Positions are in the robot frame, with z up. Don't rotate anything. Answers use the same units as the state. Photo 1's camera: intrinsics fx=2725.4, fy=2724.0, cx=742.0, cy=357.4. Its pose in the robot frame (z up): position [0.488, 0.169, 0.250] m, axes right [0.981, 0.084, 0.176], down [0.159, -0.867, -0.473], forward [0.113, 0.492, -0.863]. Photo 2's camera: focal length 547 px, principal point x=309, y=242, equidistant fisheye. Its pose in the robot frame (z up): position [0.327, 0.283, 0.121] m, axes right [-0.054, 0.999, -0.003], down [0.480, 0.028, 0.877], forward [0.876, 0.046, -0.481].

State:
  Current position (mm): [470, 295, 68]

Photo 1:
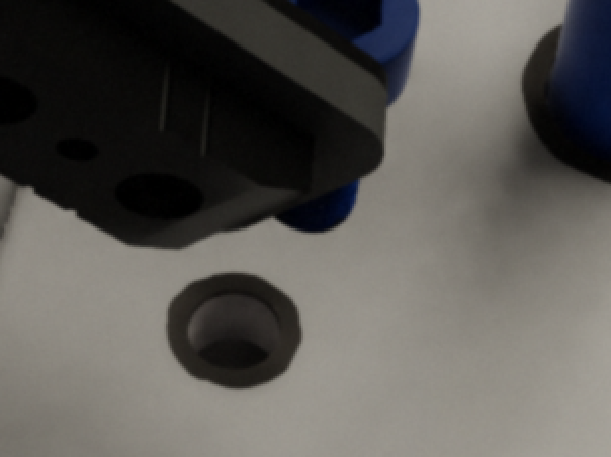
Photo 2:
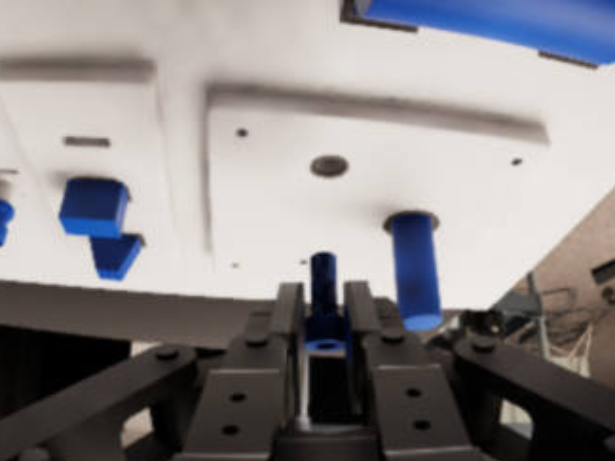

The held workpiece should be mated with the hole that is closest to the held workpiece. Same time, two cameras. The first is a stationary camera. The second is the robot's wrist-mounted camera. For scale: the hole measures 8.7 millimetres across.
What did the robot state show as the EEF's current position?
[470, 295, 68]
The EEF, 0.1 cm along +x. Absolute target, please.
[471, 295, 68]
